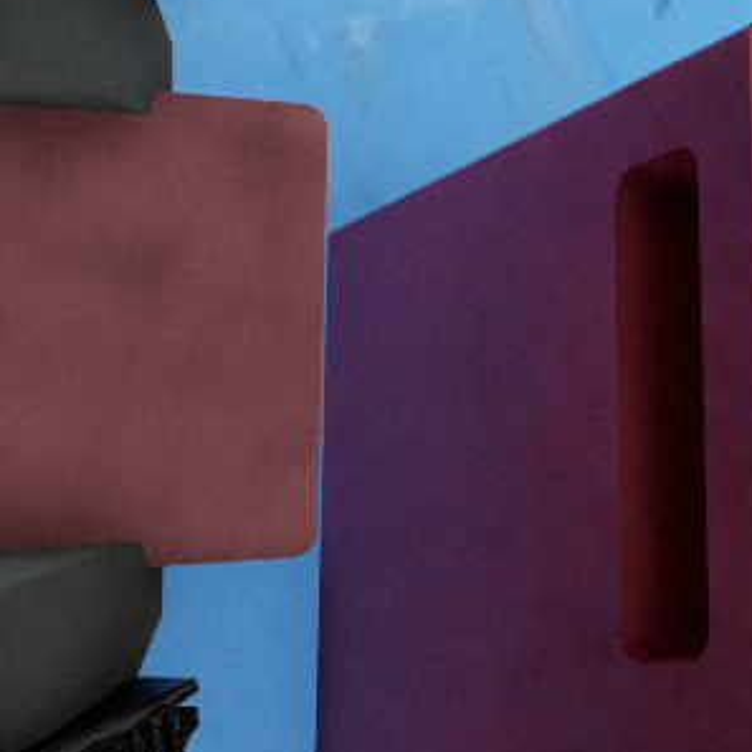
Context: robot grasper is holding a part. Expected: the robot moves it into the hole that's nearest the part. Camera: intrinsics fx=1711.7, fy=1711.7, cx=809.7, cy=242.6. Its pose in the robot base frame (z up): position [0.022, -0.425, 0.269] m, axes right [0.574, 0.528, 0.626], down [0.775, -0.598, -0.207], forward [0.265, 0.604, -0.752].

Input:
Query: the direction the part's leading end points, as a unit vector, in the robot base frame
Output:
[0.65, 0.76, 0.06]
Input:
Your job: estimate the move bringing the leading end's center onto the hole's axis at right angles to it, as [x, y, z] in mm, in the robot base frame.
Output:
[8.0, -7.7, 29.6]
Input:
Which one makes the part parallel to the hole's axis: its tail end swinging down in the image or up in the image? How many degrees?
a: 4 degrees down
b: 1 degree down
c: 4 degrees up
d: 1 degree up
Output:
c
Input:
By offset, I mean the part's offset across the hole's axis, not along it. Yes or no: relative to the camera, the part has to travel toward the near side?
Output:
Yes
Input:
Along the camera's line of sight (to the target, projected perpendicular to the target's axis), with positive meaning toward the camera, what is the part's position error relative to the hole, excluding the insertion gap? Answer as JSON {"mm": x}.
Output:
{"mm": -31.1}
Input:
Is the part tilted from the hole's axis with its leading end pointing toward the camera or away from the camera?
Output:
Toward
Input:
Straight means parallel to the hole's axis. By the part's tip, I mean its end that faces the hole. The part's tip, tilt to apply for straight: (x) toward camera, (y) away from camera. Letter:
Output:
y
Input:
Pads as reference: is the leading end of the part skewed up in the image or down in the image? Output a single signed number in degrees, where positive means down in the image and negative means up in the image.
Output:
1
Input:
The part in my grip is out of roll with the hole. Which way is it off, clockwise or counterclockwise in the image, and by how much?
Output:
Clockwise, by 9°.
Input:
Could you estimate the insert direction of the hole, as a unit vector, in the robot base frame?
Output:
[0.70, 0.72, 0.00]
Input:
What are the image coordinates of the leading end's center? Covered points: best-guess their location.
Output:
(312, 329)
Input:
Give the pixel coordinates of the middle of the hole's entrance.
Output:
(658, 402)
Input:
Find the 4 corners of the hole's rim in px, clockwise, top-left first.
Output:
(614, 174), (697, 139), (710, 662), (620, 664)
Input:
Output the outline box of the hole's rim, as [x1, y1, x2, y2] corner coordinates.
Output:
[614, 139, 710, 664]
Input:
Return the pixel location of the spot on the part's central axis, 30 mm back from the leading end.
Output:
(36, 326)
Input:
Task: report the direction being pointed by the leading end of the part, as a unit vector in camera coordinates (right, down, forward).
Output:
[0.81, 0.04, 0.58]
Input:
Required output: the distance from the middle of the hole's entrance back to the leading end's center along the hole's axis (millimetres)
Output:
28.5 mm
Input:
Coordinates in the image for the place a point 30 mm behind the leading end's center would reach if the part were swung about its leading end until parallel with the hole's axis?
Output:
(41, 306)
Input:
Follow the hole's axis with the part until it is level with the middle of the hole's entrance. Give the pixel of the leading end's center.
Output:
(526, 347)
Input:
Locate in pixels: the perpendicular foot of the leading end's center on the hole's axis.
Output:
(427, 386)
